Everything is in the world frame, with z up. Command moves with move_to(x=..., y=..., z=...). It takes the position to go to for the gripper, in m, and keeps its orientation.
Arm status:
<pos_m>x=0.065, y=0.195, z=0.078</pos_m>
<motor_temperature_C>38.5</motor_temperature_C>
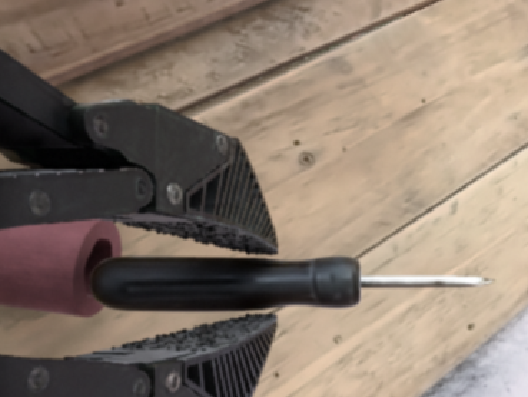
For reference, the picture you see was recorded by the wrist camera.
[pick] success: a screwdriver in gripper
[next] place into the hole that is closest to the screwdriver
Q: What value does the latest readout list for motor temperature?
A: 38.5 C
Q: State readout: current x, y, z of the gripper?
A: x=0.065, y=0.195, z=0.078
